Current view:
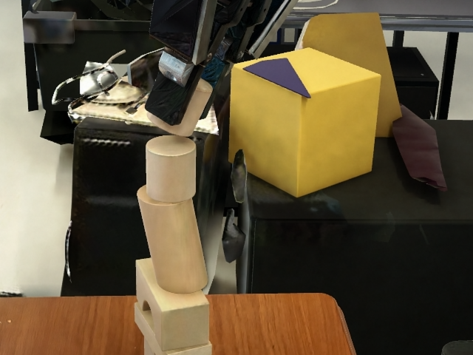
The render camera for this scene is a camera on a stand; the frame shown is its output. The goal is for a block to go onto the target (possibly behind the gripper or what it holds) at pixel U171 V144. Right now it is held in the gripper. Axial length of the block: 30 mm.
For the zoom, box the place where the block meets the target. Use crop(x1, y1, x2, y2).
crop(120, 70, 230, 180)
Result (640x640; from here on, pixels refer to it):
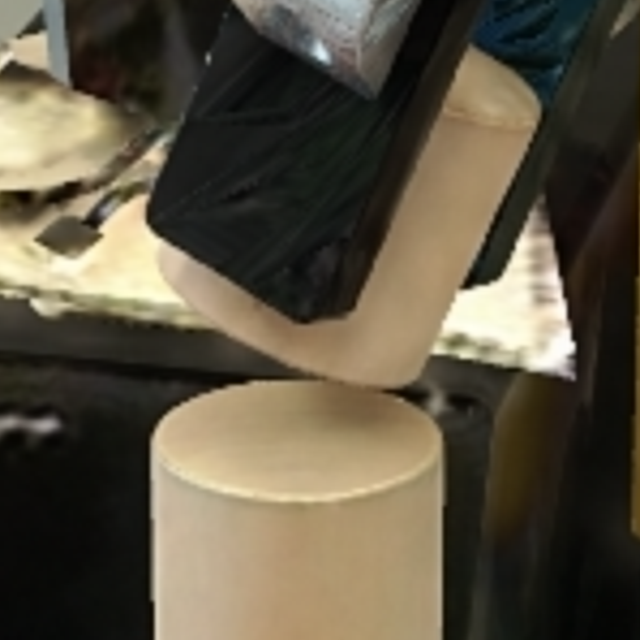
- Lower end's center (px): (286, 315)
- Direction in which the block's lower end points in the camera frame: [-0.43, 0.84, 0.33]
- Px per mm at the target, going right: 10.3
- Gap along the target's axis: 0.80 cm
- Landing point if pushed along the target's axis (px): (286, 390)
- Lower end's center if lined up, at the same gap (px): (299, 358)
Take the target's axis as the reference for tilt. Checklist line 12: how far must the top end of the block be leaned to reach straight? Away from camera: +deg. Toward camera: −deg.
-2°
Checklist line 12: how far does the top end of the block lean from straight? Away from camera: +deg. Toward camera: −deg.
2°
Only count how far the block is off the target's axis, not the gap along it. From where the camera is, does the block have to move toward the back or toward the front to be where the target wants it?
front
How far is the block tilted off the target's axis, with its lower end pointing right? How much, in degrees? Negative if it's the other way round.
-24
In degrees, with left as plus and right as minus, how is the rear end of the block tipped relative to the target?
-24°
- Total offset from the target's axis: 1.11 cm
